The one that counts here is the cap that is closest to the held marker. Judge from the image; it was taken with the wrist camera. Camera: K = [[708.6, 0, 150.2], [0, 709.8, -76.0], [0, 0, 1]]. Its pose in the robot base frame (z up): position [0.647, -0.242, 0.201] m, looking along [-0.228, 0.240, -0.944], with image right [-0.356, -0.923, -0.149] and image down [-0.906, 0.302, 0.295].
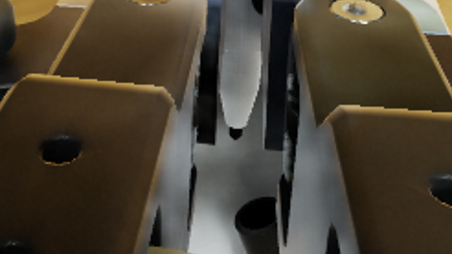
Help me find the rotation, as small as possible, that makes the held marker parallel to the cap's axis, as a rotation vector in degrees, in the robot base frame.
[0, 6, 22]
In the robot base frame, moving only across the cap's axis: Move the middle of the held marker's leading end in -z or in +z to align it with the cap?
+z
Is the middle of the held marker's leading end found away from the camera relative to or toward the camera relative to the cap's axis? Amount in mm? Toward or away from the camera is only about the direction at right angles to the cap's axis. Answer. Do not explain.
away, 3.5 mm
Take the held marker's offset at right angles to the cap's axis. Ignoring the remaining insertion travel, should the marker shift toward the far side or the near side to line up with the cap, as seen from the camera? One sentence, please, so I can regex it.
It should shift toward the near side.
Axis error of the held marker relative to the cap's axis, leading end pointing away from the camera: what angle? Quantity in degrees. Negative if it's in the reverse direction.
+11
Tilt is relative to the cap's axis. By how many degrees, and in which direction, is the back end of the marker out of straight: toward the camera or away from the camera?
11°, toward the camera
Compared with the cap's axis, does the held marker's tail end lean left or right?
right
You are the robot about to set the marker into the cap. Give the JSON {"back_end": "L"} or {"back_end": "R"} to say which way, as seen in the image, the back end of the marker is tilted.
{"back_end": "R"}
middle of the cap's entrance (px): [259, 214]
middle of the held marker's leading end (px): [235, 140]
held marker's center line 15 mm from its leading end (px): [239, 69]
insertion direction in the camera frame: [0.35, 0.91, 0.22]
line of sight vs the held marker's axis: 51°
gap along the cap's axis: 13.1 mm
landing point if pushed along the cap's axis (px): [258, 201]
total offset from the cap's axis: 3.6 mm
